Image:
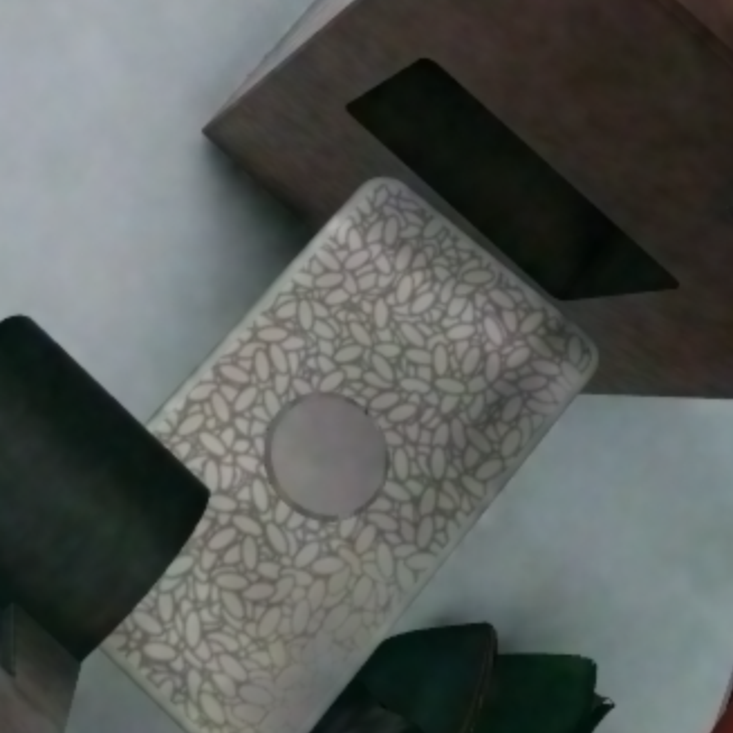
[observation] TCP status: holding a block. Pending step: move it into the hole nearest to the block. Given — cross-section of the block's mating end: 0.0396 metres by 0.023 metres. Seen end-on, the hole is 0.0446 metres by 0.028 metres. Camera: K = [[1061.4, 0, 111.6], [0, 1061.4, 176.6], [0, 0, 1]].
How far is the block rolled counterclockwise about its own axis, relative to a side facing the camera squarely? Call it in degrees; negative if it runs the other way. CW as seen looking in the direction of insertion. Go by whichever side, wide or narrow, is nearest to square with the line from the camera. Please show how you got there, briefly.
Across its leading end, its midline runs from [366, 189] to [570, 357]
Square to the camera, that would run from [363, 194] to [577, 354]
So it's rolled about 8° clockwise
Final answer: -8
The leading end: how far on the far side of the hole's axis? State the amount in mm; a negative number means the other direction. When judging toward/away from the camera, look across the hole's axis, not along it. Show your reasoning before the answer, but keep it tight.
Leading end at [466, 271], hole at [498, 189]
Gap along the axis ≈ 8.9 mm
Pushed straight in, it lands at [500, 226]
Its miss has a component of 30.1 px away from the camera
Scale that way ≈ 3.08 px/mm
Offset = 30.1 / 3.08 = 9.8 mm
Final answer: +9.8
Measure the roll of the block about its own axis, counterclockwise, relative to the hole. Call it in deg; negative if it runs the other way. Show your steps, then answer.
Across its leading end, its midline runs from [366, 189] to [570, 357]
Matched to the hole, that would run from [374, 184] to [558, 358]
So it's rolled about 11° counterclockwise
Final answer: +11
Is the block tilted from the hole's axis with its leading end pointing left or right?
right
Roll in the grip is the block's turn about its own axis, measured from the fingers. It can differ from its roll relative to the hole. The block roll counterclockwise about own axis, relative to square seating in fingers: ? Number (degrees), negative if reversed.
+11
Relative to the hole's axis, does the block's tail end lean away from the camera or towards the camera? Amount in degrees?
away, 1°
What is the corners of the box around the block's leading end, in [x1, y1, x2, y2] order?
[348, 166, 608, 366]
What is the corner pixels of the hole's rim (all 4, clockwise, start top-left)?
[341, 107], [427, 54], [685, 287], [557, 301]
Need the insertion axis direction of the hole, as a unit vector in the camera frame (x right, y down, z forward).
[0.64, -0.72, 0.25]
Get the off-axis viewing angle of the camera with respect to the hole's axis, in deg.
63°
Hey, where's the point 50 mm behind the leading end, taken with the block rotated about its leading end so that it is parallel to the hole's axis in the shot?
[257, 550]
